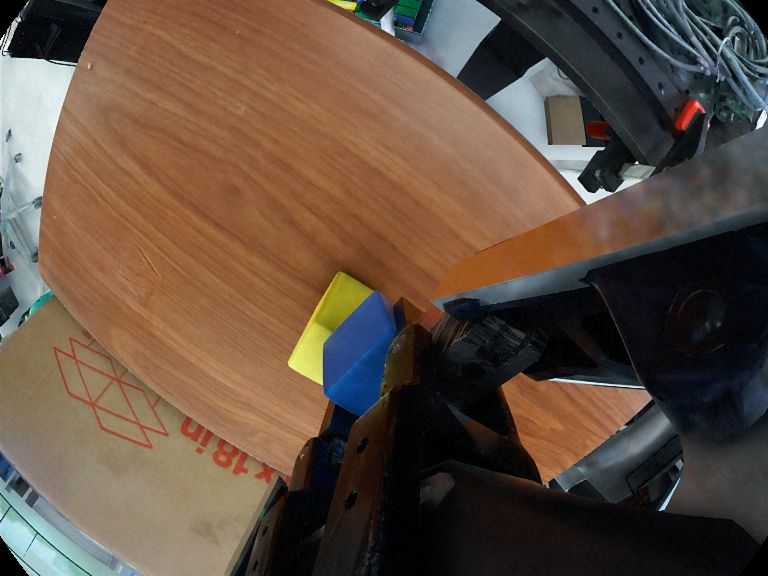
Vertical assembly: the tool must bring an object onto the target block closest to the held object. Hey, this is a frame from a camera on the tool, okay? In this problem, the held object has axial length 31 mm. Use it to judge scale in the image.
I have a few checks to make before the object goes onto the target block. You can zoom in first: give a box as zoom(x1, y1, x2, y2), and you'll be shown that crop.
zoom(230, 140, 590, 500)
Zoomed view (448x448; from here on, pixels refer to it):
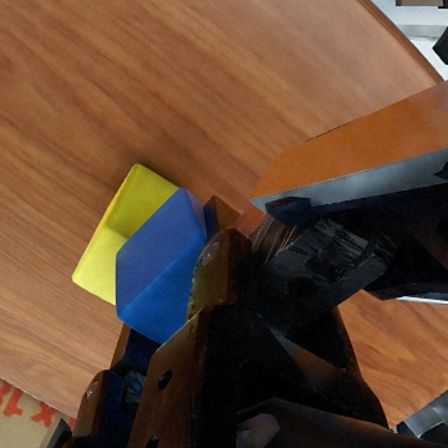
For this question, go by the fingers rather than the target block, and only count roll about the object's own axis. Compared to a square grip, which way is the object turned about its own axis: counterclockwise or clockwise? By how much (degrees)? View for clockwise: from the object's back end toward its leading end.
Clockwise, 8°
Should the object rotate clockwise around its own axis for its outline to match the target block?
No
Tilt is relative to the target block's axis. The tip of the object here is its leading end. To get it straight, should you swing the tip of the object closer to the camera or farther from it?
closer
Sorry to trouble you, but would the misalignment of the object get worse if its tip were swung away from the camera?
Yes
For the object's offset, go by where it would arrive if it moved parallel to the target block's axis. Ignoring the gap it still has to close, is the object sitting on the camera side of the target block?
Yes
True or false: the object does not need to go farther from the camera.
False
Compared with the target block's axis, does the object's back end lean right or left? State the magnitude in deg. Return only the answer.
Right, 12°
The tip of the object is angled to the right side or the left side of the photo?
It is angled to the left side.
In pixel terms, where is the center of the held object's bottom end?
(182, 247)
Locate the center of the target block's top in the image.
(122, 276)
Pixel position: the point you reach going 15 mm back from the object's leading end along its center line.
(190, 274)
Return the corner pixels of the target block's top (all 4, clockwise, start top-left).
(102, 224), (180, 268), (139, 319), (69, 282)
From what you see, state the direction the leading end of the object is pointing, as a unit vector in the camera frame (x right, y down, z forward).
[-0.17, -0.36, 0.92]
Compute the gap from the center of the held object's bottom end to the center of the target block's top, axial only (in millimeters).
4.4 mm
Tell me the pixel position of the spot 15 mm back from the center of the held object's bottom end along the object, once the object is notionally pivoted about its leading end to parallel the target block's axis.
(178, 276)
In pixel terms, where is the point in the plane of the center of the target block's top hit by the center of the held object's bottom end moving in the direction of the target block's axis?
(183, 240)
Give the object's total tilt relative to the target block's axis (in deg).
13°
